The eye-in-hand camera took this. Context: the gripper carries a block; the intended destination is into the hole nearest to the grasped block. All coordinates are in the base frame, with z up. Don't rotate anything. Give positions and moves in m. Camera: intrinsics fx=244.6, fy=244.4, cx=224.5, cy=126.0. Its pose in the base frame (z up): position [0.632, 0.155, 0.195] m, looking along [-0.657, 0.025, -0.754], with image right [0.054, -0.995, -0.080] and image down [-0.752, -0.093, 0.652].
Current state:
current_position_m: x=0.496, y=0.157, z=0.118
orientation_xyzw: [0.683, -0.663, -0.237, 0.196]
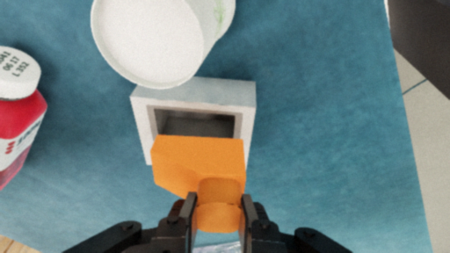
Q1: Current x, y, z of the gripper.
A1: x=0.496, y=0.157, z=0.118
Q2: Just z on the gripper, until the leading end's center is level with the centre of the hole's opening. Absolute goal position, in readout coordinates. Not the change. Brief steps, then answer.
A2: Now at x=0.496, y=0.157, z=0.118
Move by x=0.000, y=0.000, z=-0.028
x: 0.496 + 0.000 = 0.496
y: 0.157 + 0.000 = 0.157
z: 0.118 - 0.028 = 0.090
Answer: x=0.496, y=0.157, z=0.090
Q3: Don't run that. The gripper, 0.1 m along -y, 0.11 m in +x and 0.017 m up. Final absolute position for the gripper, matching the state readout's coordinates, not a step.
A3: x=0.606, y=0.057, z=0.135
